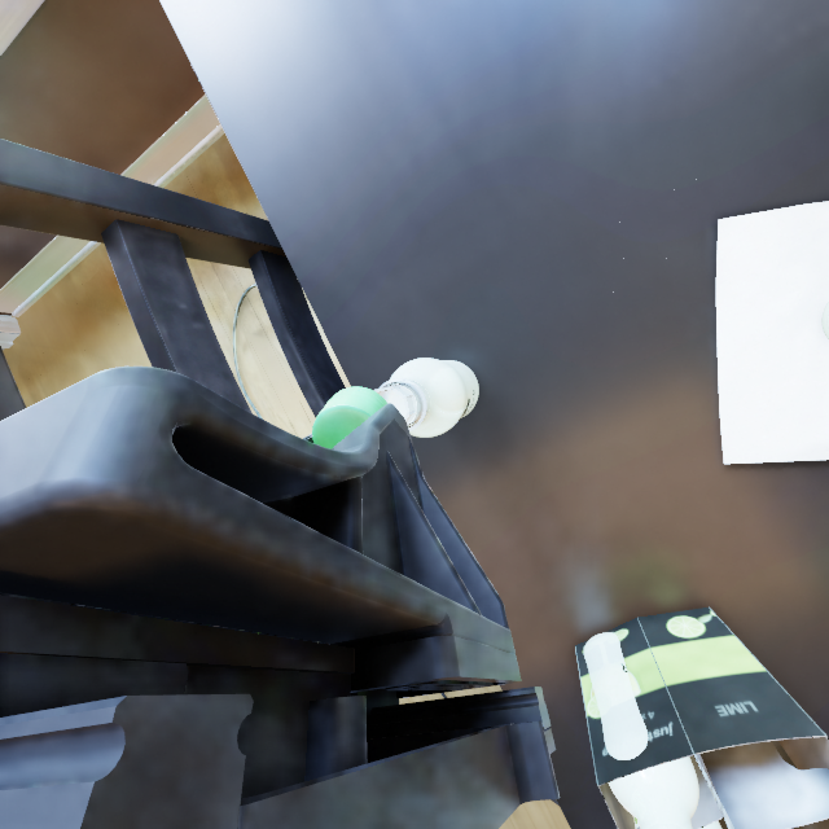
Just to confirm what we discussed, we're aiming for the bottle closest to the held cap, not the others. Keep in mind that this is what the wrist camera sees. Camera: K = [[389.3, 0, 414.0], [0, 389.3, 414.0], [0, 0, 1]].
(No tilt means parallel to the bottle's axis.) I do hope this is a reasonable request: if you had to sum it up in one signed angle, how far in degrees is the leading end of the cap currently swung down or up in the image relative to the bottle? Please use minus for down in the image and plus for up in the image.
+18°
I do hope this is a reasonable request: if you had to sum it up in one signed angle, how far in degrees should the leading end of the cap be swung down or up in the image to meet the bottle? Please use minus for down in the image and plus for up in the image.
-18°
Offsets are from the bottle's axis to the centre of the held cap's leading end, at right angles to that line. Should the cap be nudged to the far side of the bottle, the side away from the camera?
No
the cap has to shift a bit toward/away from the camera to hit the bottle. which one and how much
toward, 2.2 mm
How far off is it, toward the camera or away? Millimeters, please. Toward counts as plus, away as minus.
-2.2 mm
